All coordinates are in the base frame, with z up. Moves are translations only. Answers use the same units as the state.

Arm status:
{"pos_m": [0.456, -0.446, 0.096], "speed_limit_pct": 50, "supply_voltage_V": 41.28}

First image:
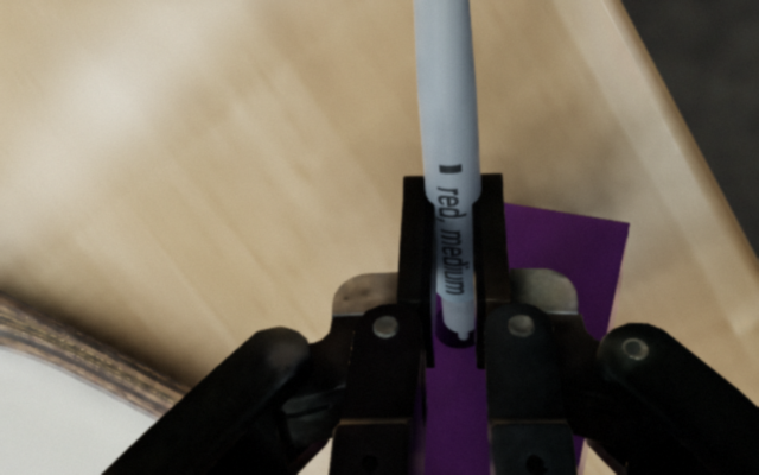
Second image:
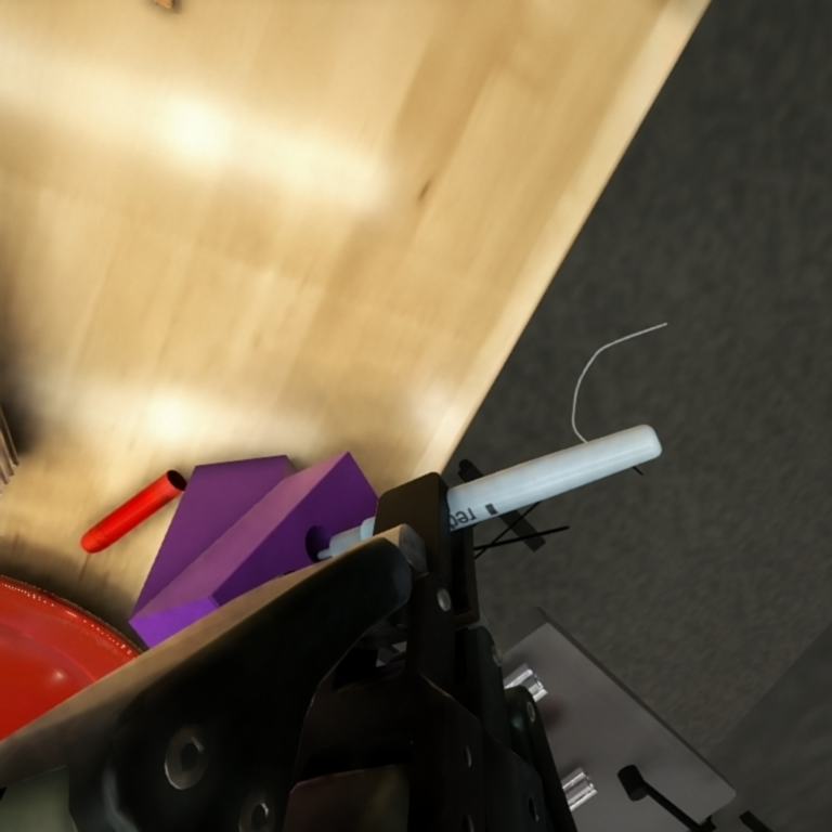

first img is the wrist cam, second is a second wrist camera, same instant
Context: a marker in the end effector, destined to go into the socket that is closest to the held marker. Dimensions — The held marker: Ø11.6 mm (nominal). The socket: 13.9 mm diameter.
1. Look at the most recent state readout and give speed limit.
50%
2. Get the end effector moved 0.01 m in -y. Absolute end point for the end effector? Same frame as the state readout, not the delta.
[0.456, -0.456, 0.096]
